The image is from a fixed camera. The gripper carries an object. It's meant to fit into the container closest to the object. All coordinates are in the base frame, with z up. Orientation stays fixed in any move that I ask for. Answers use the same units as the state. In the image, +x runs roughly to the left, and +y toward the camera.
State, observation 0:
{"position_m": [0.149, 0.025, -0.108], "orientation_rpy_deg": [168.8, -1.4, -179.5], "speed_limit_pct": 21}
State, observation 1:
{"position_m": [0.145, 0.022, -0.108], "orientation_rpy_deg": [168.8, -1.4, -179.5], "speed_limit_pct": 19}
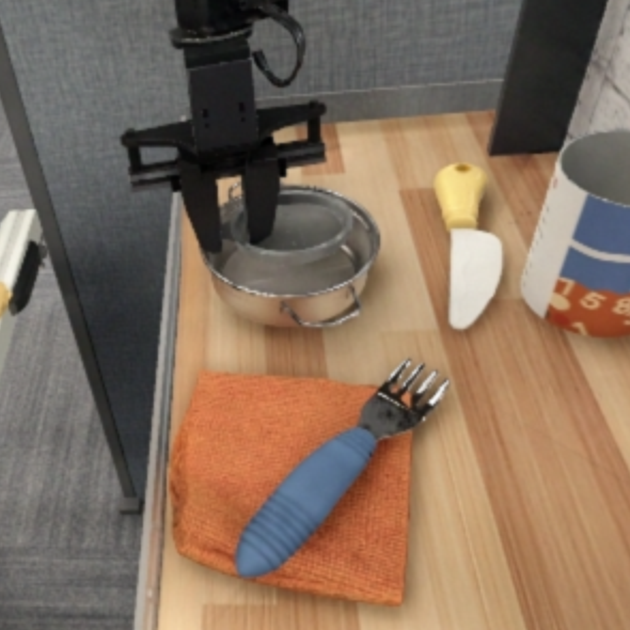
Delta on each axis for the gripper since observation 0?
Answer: [-0.004, -0.003, 0.000]
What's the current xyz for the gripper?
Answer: [0.145, 0.022, -0.108]
